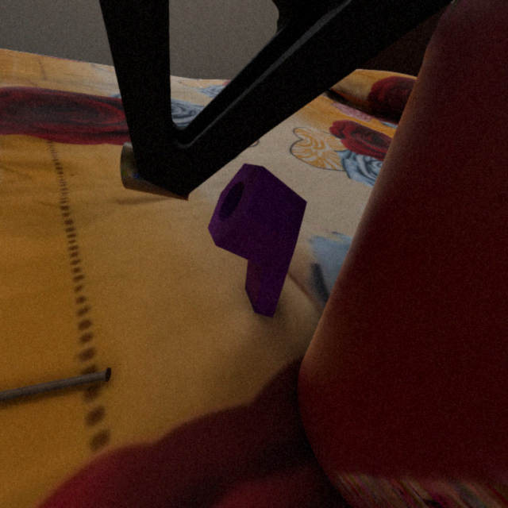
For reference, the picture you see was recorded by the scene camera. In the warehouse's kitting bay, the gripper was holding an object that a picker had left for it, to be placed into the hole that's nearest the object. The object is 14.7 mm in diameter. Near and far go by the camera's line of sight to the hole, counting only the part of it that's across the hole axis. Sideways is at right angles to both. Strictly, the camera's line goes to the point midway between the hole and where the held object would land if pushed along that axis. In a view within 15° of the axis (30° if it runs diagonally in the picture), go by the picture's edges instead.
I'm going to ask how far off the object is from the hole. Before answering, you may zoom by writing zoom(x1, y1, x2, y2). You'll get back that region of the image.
zoom(100, 130, 260, 290)
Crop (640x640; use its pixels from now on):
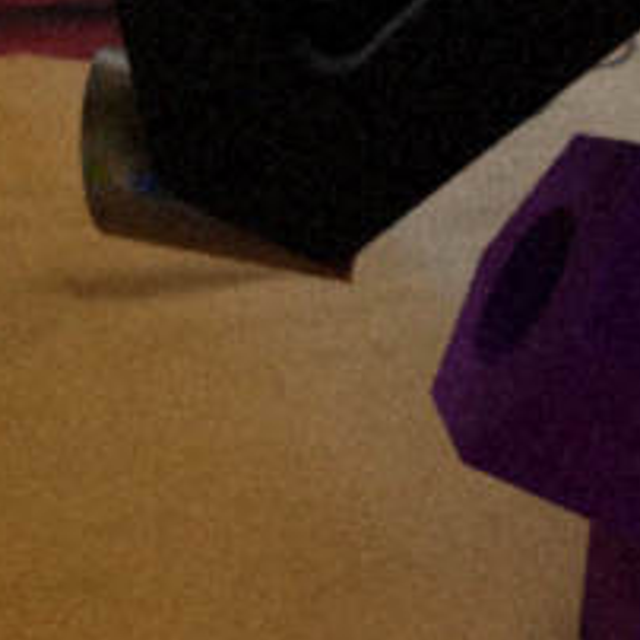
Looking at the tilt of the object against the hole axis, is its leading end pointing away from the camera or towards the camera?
Towards
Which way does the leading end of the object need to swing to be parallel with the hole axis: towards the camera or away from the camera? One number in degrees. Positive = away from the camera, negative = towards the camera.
+7
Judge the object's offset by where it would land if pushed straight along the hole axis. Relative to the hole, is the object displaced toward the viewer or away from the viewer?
Away from the viewer
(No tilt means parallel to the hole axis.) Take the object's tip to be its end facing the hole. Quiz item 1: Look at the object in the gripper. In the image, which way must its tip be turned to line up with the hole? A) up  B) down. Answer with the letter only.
B
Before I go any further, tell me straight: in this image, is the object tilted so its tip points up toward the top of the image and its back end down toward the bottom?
Yes
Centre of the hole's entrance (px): (521, 286)
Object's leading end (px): (360, 202)
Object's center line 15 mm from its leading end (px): (177, 160)
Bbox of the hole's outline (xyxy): [474, 205, 574, 366]
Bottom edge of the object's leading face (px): (351, 284)
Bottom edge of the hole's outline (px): (478, 363)
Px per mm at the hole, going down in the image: 10.2
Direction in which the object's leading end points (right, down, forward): [0.93, 0.11, 0.34]
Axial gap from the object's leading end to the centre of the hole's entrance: 16 mm
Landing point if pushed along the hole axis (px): (506, 290)
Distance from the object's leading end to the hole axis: 4 mm
